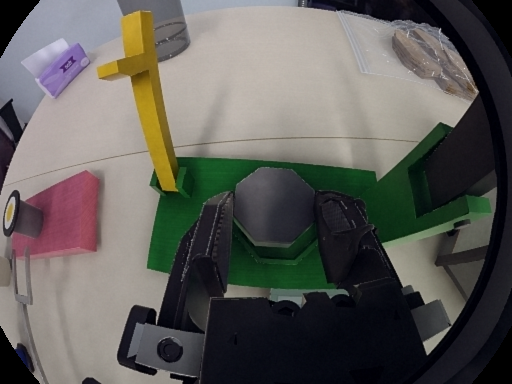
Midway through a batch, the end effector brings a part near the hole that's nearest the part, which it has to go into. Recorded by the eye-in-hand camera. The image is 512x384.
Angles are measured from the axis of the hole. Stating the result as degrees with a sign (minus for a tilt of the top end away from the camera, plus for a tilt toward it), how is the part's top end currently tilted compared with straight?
-5°
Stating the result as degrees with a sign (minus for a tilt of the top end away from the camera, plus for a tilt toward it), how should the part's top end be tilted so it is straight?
+5°
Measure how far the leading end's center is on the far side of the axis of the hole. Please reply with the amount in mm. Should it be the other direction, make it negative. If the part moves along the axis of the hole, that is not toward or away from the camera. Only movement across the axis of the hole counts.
3.0
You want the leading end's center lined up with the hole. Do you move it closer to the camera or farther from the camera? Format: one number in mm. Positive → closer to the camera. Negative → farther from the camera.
3.0
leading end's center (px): [273, 210]
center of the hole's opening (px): [279, 219]
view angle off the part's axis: 22 degrees
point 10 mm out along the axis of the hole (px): [281, 214]
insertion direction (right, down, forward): [0.02, 0.36, 0.93]
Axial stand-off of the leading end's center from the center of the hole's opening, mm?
Can't tell exactly from nearly end-on: roughly 0 to 10 mm. A look from the side would settle it.
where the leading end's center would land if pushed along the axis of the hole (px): [273, 212]
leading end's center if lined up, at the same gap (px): [280, 217]
